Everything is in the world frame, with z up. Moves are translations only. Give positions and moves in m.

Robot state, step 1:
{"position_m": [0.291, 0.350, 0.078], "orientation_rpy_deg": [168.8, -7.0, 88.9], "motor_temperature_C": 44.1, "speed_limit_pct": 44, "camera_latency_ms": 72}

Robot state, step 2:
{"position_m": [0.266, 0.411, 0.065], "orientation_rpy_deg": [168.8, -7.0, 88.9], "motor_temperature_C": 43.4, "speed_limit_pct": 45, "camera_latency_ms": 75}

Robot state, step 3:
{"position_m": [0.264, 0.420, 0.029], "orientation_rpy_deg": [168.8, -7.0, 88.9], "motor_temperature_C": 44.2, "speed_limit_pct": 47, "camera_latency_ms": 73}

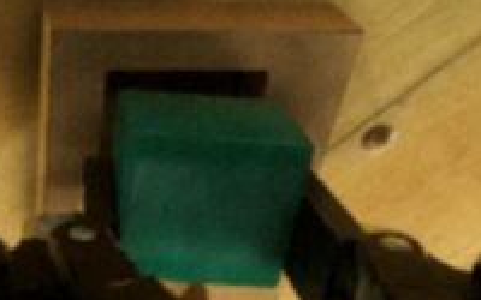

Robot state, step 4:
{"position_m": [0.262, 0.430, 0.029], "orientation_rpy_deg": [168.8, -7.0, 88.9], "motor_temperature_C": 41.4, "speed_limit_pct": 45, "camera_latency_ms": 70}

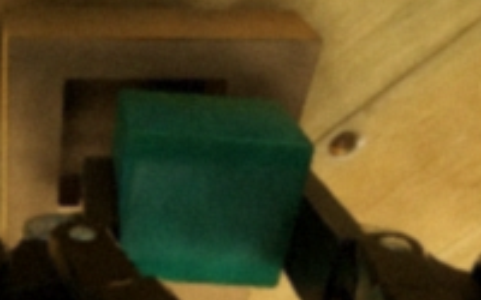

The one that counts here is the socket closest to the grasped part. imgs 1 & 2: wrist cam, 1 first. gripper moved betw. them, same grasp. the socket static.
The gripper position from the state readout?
[0.262, 0.430, 0.029]
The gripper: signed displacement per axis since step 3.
[-0.002, 0.010, 0.000]
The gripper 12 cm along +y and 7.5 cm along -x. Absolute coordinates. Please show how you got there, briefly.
Now at [0.262, 0.430, 0.029]
Move by [-0.075, 0.120, 0.000]
x: 0.262 - 0.075 = 0.187
y: 0.430 + 0.120 = 0.550
z: 0.029 + 0.000 = 0.029
Answer: [0.187, 0.550, 0.029]
